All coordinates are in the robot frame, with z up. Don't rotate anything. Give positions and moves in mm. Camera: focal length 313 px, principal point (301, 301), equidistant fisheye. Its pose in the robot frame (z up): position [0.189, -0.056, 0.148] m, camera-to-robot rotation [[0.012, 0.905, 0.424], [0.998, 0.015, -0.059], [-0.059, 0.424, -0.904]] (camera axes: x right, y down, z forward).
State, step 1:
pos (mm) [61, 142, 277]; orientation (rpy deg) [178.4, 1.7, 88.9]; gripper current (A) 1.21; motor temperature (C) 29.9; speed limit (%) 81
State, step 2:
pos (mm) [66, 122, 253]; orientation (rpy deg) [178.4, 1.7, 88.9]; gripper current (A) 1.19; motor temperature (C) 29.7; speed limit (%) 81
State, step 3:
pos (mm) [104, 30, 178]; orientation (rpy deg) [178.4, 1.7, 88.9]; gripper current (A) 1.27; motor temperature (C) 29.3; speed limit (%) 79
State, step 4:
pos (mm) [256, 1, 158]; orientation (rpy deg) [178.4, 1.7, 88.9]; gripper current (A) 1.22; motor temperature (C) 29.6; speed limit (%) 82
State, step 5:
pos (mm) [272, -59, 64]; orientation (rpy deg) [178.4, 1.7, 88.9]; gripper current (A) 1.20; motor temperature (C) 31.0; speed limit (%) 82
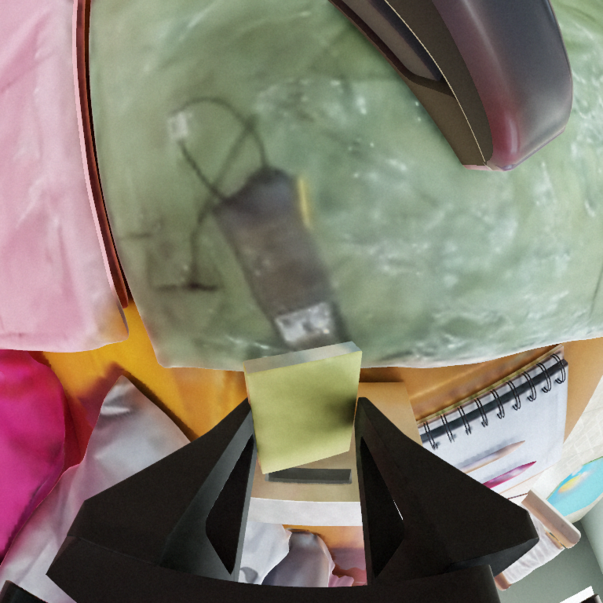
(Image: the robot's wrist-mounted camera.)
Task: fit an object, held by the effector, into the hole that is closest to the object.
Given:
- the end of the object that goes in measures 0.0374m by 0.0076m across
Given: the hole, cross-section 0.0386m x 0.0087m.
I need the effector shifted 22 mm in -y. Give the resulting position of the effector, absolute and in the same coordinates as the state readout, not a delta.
[272, -81, 64]
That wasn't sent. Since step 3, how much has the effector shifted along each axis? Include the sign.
[168, -89, -114]
